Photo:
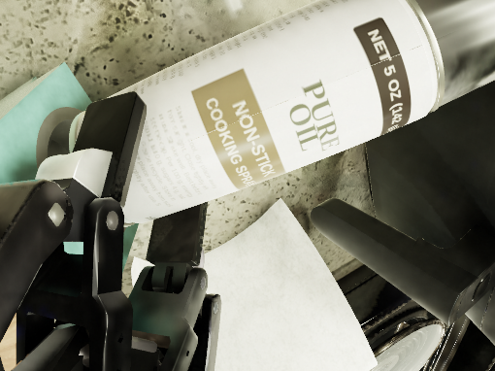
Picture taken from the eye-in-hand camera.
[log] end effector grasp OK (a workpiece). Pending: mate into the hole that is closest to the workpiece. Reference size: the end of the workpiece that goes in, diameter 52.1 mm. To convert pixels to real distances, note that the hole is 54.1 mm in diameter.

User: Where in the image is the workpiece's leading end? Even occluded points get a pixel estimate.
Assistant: [107, 168]
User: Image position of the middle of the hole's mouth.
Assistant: [89, 174]
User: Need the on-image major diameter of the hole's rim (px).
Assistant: 119 px
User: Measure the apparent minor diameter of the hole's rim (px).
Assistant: 68 px
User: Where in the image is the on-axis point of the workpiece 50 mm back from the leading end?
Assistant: [219, 122]
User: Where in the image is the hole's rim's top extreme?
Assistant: [68, 119]
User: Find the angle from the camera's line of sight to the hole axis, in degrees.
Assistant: 56°
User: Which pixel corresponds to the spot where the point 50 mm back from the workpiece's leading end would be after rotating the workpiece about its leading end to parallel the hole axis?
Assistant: [218, 126]
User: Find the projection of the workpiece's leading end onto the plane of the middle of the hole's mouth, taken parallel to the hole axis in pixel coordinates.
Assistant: [81, 178]
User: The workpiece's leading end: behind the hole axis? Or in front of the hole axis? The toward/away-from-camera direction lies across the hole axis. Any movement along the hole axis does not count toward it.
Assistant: in front
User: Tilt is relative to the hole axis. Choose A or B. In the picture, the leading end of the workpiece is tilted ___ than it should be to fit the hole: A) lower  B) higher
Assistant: A
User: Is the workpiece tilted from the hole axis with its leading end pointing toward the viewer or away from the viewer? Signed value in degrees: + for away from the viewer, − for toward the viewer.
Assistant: -4
